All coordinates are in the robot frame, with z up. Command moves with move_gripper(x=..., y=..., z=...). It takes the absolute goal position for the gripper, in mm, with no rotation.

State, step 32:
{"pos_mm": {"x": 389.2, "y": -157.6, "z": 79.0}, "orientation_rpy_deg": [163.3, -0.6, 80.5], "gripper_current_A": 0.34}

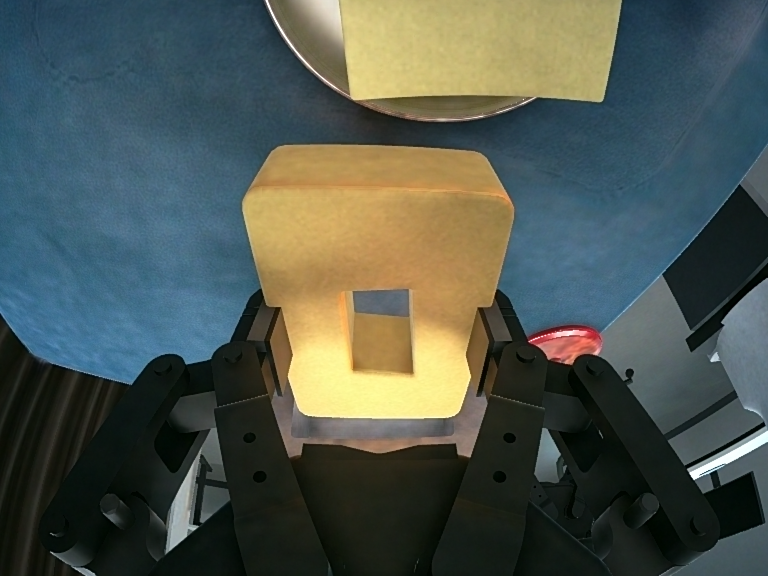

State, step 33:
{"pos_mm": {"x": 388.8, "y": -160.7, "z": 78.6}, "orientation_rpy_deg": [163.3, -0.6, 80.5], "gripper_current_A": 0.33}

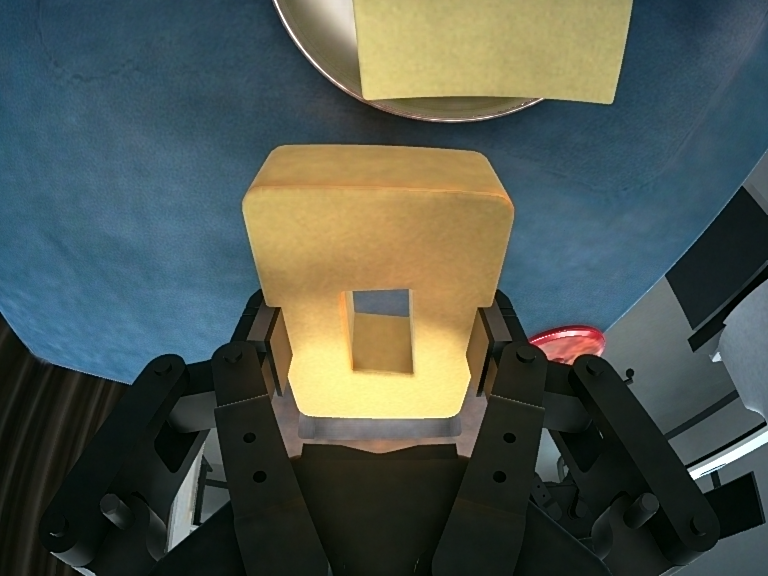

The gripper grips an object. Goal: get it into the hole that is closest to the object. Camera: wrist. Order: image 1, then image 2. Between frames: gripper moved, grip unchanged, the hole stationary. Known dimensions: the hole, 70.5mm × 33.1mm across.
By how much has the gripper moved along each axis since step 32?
{"x": -0.4, "y": -3.1, "z": -0.4}

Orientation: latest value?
[163.3, -0.6, 80.5]

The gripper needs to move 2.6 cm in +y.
move_gripper(x=388.8, y=-134.7, z=78.6)
